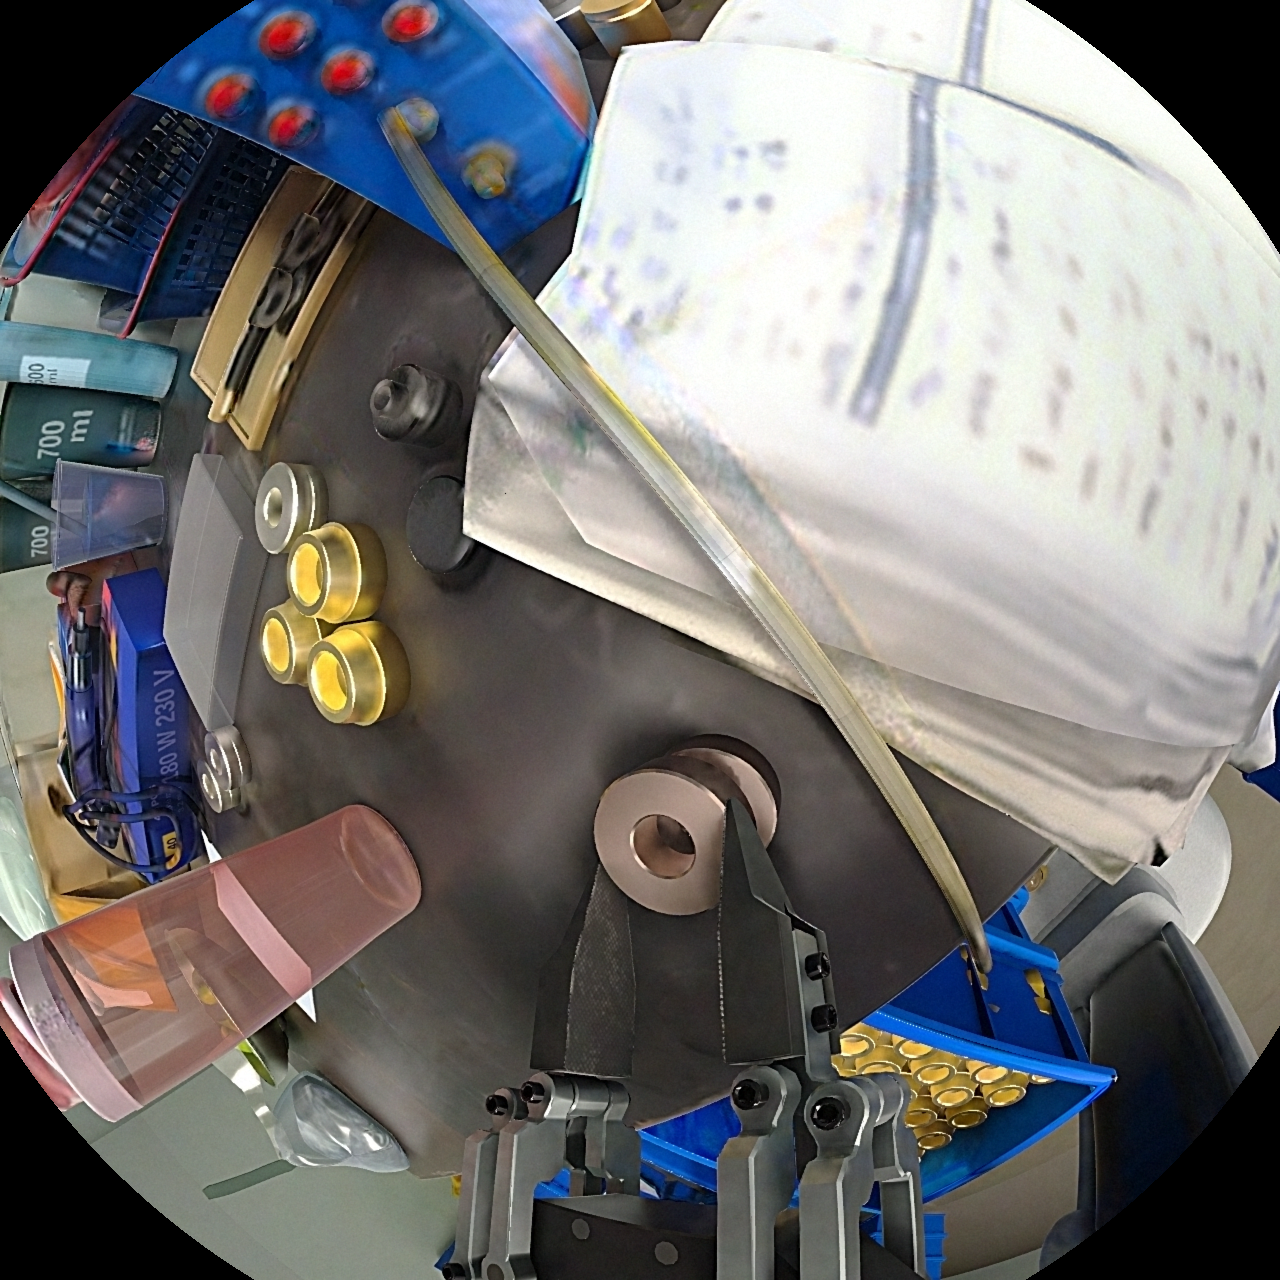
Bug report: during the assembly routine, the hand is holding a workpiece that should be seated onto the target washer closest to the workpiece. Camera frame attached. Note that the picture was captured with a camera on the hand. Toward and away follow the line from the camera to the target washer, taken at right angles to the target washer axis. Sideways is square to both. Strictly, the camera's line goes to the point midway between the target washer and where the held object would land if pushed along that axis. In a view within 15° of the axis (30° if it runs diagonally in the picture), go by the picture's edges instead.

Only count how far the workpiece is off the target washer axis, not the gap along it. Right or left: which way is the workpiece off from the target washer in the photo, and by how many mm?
Left, 3.2 mm
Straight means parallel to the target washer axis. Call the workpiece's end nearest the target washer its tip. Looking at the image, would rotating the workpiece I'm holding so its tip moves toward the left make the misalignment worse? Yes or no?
No
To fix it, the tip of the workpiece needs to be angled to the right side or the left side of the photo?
It needs to be angled to the left side.
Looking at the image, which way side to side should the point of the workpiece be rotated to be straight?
Left
